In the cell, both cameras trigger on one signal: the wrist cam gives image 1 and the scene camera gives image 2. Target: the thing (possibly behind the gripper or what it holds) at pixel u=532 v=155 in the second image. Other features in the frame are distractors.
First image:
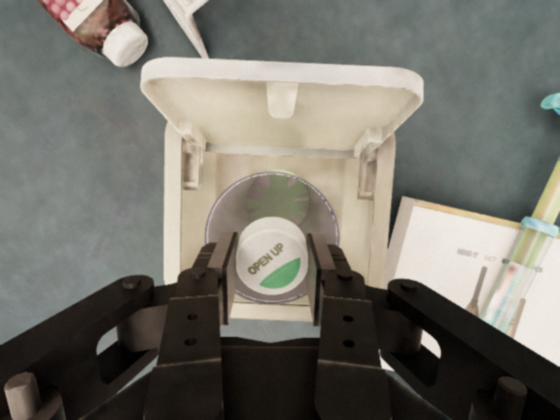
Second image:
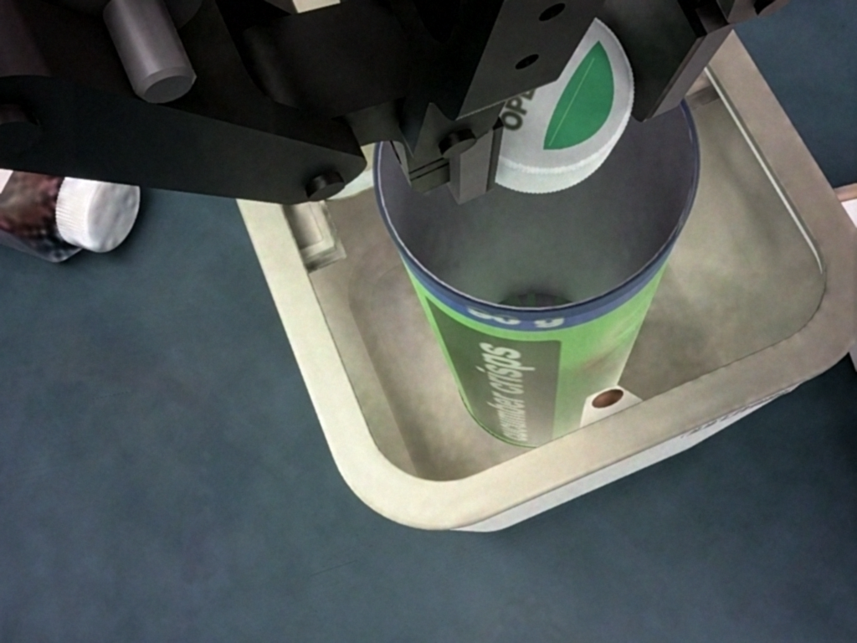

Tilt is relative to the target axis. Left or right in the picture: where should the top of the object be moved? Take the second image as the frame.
Left
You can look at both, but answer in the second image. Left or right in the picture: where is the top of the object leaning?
Right
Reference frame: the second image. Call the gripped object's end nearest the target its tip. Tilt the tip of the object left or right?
Right
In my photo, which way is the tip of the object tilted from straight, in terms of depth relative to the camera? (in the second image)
Away from the camera
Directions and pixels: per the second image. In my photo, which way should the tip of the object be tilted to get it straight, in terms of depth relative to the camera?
Toward the camera
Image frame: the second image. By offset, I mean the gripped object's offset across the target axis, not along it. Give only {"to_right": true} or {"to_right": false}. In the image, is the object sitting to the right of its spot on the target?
{"to_right": true}
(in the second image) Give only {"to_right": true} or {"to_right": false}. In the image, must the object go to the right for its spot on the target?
{"to_right": false}
